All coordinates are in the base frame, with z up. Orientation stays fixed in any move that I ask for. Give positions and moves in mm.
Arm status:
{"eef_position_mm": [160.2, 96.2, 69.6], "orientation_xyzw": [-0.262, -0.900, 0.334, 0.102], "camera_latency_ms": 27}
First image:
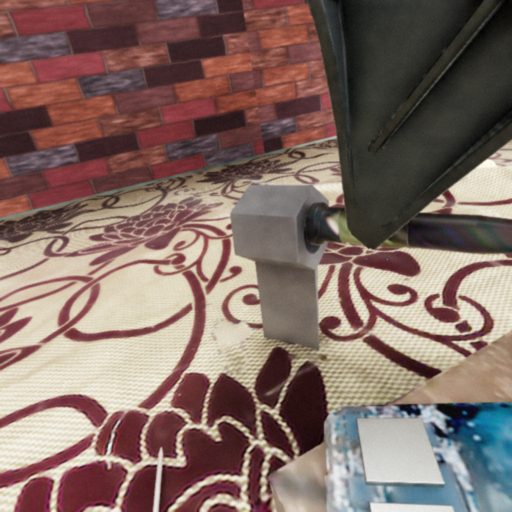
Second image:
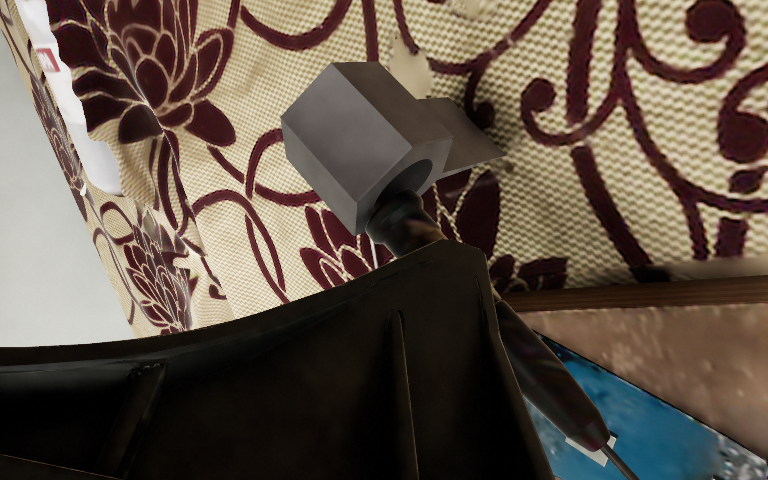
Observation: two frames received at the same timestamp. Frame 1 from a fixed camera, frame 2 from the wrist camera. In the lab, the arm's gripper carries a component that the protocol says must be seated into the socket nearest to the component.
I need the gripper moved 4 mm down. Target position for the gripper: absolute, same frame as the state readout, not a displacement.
[160.2, 96.2, 65.6]
